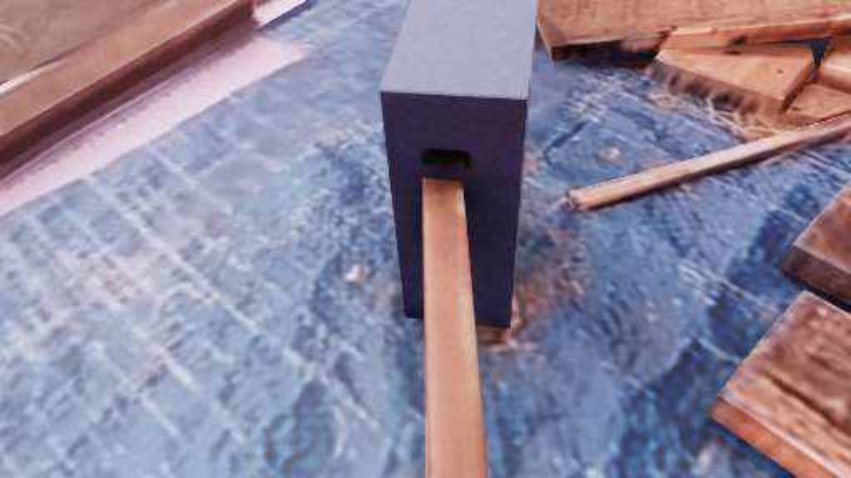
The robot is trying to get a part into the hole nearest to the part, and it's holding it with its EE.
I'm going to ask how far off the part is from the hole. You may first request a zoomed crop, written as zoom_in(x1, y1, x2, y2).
zoom_in(300, 100, 510, 310)
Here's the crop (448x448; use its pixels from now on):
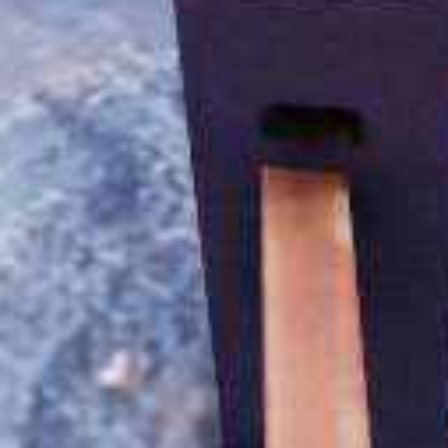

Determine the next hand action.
Swing the part's tail end 10° left, pivoting on its leading end. Twist it 12° counterclockwise, as seen from its tail end. Move the part 6 mm towards the camera. Then guide it straight in.
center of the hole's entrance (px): (311, 124)
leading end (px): (303, 172)
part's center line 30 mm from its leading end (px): (310, 366)
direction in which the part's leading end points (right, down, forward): [-0.01, -0.76, 0.65]
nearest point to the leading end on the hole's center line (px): (308, 135)
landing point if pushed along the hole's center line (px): (306, 162)
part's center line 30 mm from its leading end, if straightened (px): (263, 356)
